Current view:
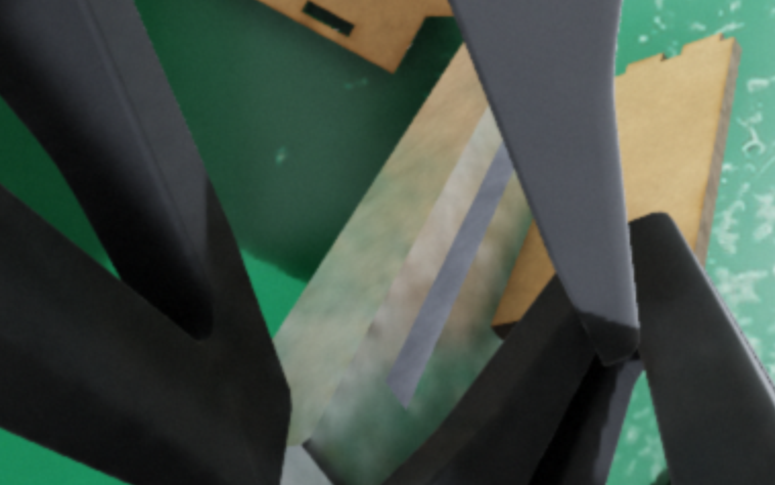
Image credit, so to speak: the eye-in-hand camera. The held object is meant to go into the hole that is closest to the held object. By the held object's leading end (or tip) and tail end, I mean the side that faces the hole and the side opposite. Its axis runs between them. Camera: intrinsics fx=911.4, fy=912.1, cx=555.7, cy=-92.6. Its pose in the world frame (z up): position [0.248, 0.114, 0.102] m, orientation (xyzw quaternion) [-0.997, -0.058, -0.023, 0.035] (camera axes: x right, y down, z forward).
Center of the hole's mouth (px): (479, 215)
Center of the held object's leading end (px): (549, 194)
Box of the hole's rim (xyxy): [385, 85, 542, 410]
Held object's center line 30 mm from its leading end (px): (713, 148)
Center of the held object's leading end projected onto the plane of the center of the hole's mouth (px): (538, 198)
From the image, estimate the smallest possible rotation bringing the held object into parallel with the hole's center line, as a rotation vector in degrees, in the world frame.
[-1, 3, -1]
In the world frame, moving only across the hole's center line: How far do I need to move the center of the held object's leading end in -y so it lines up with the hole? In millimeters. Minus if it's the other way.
-0.2
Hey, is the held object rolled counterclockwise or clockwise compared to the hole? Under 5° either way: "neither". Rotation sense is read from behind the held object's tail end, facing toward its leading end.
neither
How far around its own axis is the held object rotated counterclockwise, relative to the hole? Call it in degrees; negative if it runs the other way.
2
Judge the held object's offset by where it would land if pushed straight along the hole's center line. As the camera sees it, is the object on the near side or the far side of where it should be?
the far side
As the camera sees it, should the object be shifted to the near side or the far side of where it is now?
the near side
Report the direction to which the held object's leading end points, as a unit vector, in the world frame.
[-0.74, -0.43, -0.52]
